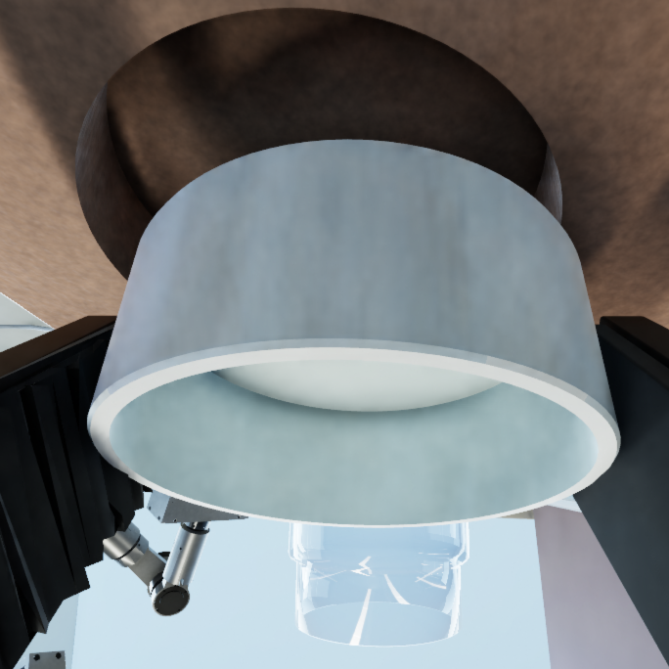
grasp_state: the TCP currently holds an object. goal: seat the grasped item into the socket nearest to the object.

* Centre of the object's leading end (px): (359, 312)
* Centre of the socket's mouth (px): (323, 251)
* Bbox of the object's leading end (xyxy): [139, 132, 577, 401]
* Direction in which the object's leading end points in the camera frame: [0.03, -0.88, 0.47]
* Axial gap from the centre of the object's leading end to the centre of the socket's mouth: 6.7 mm
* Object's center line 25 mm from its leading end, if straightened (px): (352, 456)
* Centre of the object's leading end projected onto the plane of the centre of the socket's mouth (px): (360, 279)
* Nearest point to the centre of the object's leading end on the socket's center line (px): (320, 284)

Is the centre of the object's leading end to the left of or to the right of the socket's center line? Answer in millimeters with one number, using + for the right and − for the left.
6.4

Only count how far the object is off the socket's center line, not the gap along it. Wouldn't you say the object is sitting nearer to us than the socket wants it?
No

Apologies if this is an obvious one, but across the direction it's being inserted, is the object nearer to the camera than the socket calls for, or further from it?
further

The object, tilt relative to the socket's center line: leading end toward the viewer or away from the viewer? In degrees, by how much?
0 deg

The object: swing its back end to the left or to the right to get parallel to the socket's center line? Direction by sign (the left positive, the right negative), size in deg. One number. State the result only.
0
